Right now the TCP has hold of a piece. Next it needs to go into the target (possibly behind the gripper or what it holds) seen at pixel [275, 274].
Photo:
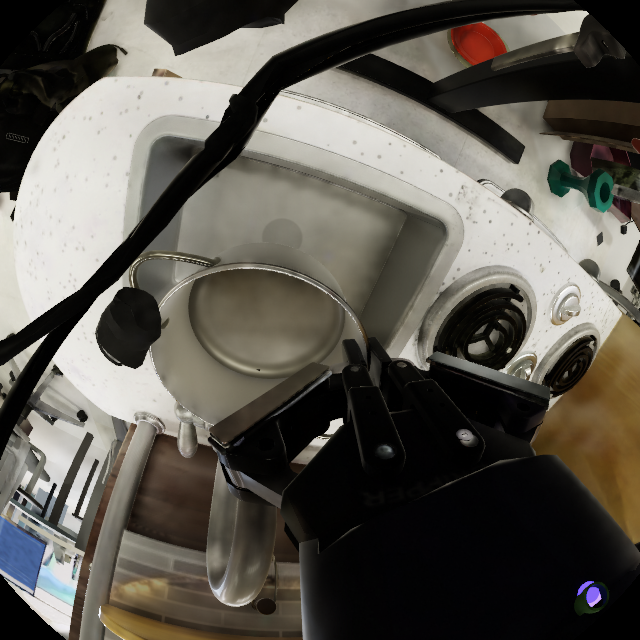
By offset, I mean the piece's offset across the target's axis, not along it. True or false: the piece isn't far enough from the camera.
False
